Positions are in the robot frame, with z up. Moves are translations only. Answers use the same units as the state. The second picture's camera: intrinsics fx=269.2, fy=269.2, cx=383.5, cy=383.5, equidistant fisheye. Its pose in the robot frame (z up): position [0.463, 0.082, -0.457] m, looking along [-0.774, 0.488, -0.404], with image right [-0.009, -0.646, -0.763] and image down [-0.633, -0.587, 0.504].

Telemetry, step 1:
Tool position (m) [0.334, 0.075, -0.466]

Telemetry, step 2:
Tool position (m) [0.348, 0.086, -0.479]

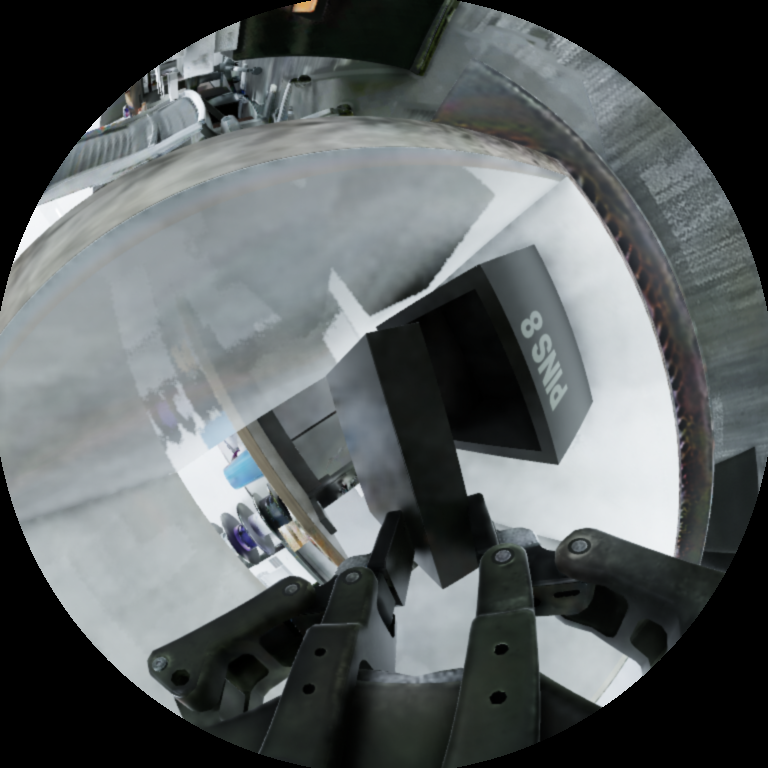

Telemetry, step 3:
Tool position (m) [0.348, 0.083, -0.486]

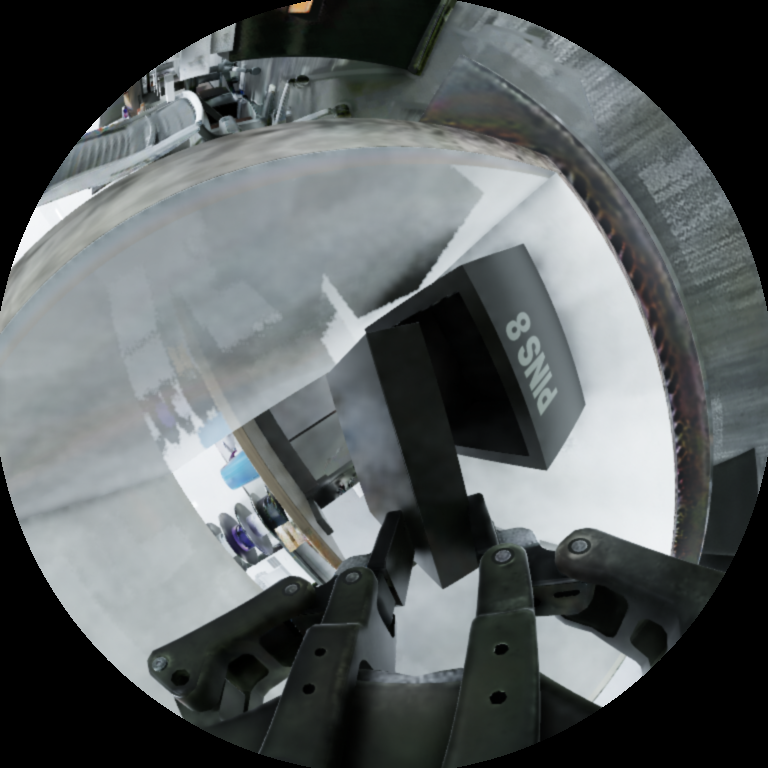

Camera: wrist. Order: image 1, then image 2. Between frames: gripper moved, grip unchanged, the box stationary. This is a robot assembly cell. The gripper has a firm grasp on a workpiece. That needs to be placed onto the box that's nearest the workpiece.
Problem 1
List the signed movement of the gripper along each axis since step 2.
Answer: [0.000, -0.003, -0.007]
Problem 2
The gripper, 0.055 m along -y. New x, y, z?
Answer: [0.348, 0.028, -0.486]
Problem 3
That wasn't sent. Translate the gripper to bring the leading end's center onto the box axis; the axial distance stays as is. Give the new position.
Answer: [0.360, 0.090, -0.486]
